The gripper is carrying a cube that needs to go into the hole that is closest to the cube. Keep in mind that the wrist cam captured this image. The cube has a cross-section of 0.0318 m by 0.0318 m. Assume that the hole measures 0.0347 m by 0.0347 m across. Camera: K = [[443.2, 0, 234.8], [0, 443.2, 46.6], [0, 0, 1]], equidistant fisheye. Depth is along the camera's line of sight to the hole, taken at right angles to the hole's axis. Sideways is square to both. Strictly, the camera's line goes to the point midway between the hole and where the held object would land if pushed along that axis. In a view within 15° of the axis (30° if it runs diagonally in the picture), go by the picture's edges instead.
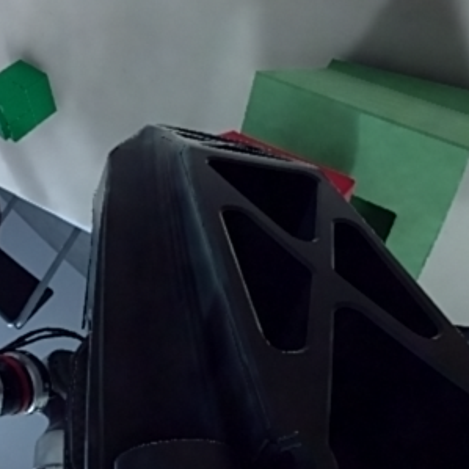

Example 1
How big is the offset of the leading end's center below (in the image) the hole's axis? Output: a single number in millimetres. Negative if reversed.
-11
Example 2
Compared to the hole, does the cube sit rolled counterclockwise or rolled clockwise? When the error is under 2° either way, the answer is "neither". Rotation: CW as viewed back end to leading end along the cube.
neither
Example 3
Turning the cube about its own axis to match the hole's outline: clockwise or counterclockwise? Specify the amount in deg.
0°
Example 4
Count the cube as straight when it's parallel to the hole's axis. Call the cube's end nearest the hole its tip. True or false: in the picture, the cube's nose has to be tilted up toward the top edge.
False
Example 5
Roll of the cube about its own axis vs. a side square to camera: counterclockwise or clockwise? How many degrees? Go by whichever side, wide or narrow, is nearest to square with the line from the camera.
31° counterclockwise
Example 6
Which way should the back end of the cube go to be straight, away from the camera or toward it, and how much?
Away from the camera, 4 degrees.
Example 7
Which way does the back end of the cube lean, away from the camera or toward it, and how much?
Toward the camera, 4 degrees.
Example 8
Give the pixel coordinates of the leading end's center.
(271, 214)
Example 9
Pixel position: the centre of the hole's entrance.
(308, 245)
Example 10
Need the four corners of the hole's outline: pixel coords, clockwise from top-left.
(268, 156), (397, 213), (345, 328), (235, 267)
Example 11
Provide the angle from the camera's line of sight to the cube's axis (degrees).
31
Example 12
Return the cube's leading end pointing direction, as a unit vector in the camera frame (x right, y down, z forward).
[0.48, 0.01, 0.88]
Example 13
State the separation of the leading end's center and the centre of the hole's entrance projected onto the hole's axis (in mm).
7
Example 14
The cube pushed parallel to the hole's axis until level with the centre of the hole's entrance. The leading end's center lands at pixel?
(285, 206)
